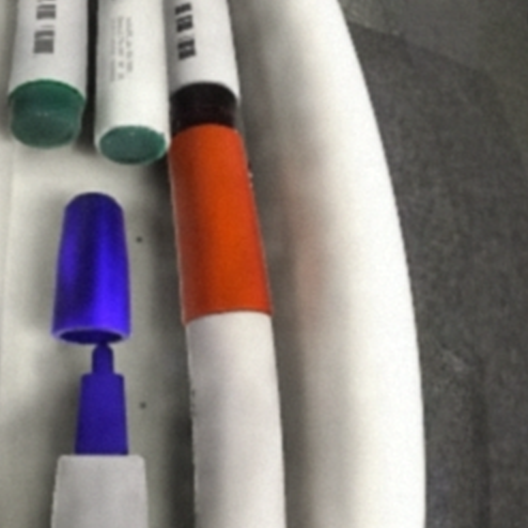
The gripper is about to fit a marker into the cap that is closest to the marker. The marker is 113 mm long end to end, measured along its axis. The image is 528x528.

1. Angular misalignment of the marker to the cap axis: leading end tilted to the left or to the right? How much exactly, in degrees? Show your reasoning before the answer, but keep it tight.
Leading end at (102, 340)
30 mm back along its center line: (100, 500)
If it were straight, that would be at (98, 500)
The difference has a component of 2.2 px to the right
At about 5.52 px/mm, that's 2.2 / 5.52 = 0.4 mm
Its tail end leans asin(0.4 / 30) = 1° that way, so its leading end points to the left
Answer: 1° left
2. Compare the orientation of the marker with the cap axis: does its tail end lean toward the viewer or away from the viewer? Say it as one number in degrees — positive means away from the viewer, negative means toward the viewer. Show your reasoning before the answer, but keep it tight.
If it were straight, the marker would be seen about 77° from end-on
It's seen about 75° from end-on
Its tail end leans 77 - 75 = 2° toward the viewer, so its leading end points away from the viewer
Answer: -2
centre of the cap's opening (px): (90, 337)
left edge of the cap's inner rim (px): (59, 336)
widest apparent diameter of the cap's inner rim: 62 px
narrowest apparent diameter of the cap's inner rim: 14 px
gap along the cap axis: 0.5 mm
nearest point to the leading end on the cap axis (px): (90, 339)
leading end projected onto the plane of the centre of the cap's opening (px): (103, 337)
